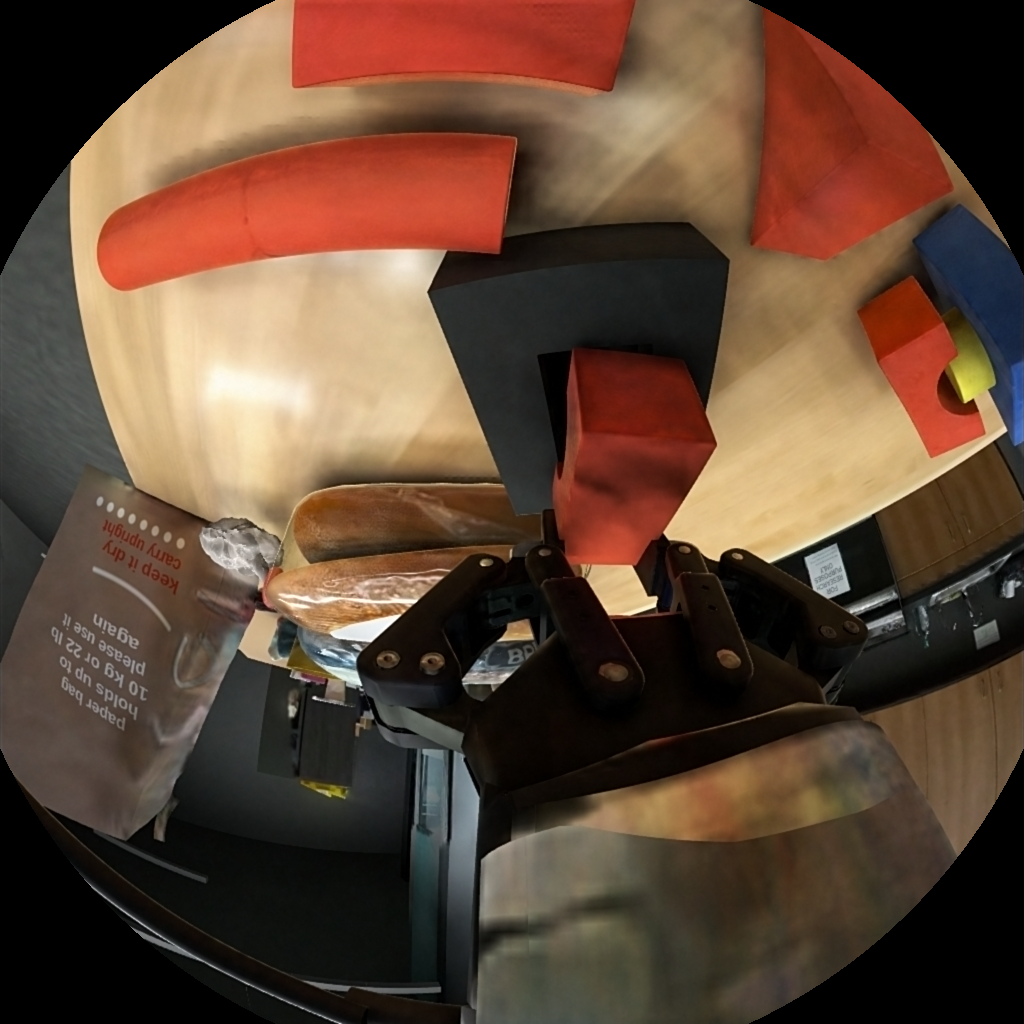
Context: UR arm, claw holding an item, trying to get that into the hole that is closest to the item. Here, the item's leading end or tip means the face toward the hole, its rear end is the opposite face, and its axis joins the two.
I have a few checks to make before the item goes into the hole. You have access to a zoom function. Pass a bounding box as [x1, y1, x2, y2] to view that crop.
[420, 270, 770, 620]
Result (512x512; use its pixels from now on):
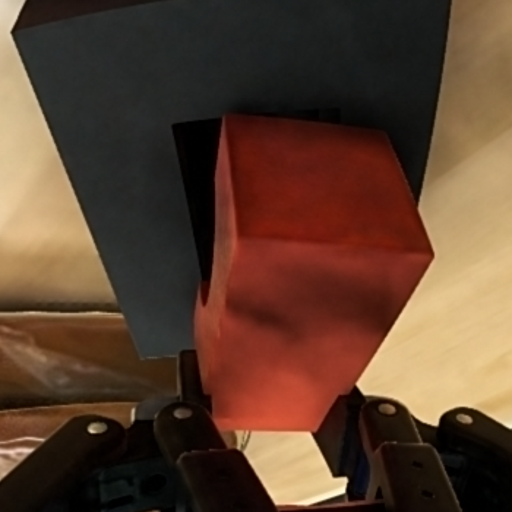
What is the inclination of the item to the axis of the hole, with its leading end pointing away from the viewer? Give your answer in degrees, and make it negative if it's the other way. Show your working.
If it were straight, the item would be seen about 48° from end-on
It's seen about 47° from end-on
Its rear end leans 48 - 47 = 1° toward the viewer, so its leading end points away from the viewer
Final answer: 1
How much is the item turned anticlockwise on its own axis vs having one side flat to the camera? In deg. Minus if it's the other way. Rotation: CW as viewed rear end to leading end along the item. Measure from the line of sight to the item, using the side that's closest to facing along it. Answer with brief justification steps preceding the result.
Across its leading end, its midline runs from [206, 232] to [342, 242]
Square to the camera, that would run from [207, 247] to [345, 227]
So it's rolled about 17° clockwise
Final answer: -17
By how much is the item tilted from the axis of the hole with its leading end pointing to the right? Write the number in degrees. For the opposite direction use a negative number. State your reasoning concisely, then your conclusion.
Leading end at [276, 237]
30 mm back along its center line: [289, 333]
If it were straight, that would be at [291, 333]
The difference has a component of 1.2 px to the left
At about 4.34 px/mm, that's 1.2 / 4.34 = 0.3 mm
Its rear end leans asin(0.3 / 30) = 1° that way, so its leading end points to the right
Final answer: 1
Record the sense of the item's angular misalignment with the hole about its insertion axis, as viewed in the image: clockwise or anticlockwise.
clockwise
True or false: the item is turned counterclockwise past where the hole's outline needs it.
False
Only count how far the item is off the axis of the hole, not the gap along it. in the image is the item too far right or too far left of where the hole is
too far right
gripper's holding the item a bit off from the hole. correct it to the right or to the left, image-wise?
to the left
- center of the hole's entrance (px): [264, 231]
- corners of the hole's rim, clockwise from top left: [170, 123], [340, 107], [325, 309], [209, 319]
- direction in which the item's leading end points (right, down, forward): [0.04, -0.85, 0.53]
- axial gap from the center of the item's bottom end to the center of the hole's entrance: 2.6 mm
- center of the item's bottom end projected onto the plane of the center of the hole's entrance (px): [274, 229]
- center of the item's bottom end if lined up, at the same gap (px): [265, 239]
